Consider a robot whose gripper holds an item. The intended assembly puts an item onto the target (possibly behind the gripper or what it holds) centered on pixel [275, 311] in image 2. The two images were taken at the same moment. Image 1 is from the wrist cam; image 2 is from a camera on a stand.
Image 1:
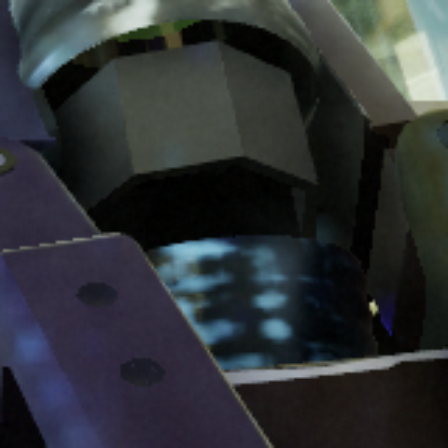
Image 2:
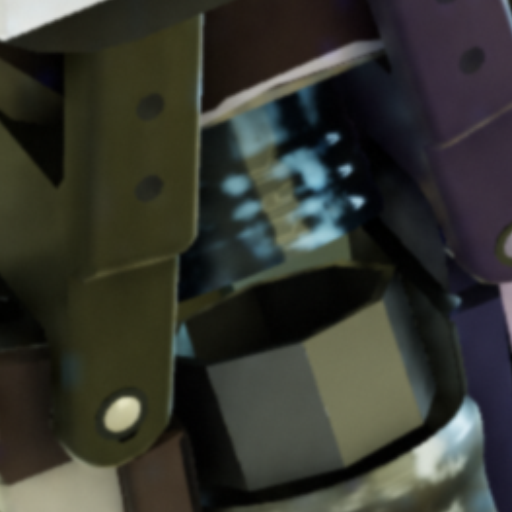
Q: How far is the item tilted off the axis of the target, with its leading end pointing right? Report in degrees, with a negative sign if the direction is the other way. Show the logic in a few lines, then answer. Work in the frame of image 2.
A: Leading end at (240, 262)
10 mm back along its center line: (205, 173)
If it were straight, that would be at (210, 174)
The difference has a component of 4.3 px left
At about 9.69 px/mm, that's 4.3 / 9.69 = 0.4 mm
Its back end leans asin(0.4 / 10) = 2° that way, so its leading end points right
Answer: 2
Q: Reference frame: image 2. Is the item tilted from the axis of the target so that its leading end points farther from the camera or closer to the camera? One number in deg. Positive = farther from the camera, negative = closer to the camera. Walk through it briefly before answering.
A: If it were straight, the item would be seen about 75° from end-on
It's seen about 84° from end-on
Its back end leans 84 - 75 = 9° farther from the camera, so its leading end points closer to the camera
Answer: -9
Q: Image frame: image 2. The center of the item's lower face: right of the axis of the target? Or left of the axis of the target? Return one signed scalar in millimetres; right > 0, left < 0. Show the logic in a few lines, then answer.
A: Leading end at (240, 262), target at (275, 311)
Gap along the axis ≈ 5.3 mm
Pushed straight on, it lands at (257, 309)
Its miss has a component of 16.3 px left
Scale that way ≈ 9.64 px/mm
Offset = 16.3 / 9.64 = 1.7 mm
Answer: -1.7
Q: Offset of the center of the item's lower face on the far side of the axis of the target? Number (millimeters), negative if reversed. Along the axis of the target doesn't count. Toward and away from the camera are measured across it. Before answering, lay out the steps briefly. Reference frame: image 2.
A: Image 2: leading end at (240, 262), target at (275, 311)
Image 1: leading end at (204, 298), target at (194, 235)
Let g be the gap along the axis, d the offset away from image 2's camera, and s the offset to the right in image 2
s ≈ -1.7 mm
In image 2 it looks 6.0 mm out along the axis: 0.96 g + 0.28 d = 6.0
In image 1 it looks -0.1 mm across the axis (right is positive): -0.53 d - 0.85 s = -0.1
Solving: g = 5.4 mm, d = 2.9 mm
Answer: 2.9
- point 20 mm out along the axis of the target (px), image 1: (226, 416)
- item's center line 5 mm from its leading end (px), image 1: (210, 345)
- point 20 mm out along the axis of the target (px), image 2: (213, 134)
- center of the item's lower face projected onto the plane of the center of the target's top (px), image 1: (196, 252)
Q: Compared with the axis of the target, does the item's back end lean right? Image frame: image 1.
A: no
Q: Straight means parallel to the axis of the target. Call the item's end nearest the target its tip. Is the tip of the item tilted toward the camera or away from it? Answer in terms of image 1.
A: toward
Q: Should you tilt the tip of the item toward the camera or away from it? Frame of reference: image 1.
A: away
